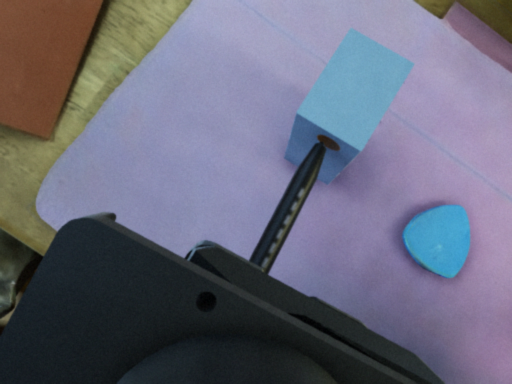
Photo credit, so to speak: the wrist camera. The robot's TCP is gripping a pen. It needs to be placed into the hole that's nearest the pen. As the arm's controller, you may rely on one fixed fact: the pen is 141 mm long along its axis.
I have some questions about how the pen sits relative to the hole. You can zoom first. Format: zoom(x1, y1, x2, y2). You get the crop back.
zoom(240, 100, 370, 230)
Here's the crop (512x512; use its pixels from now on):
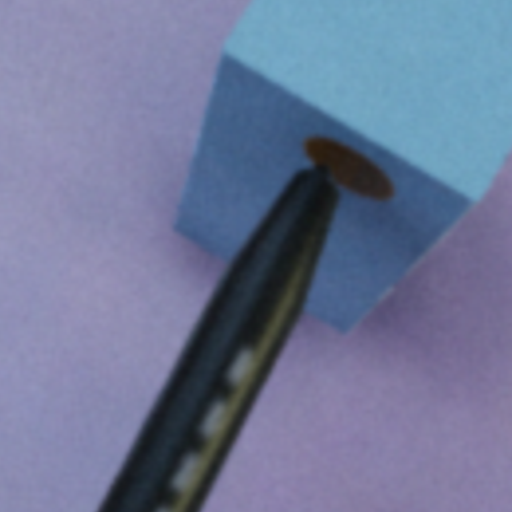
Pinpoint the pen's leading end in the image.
x=328, y=163
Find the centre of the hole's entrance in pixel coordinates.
x=348, y=168
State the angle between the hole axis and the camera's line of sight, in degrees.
70.8
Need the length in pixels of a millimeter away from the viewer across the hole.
2.8
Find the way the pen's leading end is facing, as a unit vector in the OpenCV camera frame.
[0.46, -0.88, 0.09]
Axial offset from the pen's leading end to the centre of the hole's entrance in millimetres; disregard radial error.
1 mm
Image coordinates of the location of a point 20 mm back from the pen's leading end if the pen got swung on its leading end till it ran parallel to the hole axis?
x=239, y=305
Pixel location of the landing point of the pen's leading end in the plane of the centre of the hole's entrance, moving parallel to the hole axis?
x=334, y=153
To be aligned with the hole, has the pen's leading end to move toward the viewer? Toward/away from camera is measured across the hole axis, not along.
No
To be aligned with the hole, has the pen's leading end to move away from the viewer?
Yes
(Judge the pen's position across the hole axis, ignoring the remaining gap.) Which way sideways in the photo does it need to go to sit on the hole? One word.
right
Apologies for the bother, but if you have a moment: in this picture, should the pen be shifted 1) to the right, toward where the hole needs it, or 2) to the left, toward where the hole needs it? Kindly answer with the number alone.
1
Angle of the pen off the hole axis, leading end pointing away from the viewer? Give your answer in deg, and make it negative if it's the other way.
-3.2
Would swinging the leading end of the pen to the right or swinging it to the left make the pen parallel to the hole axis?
Right
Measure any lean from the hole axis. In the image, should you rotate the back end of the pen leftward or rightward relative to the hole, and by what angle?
Leftward, 4.5°
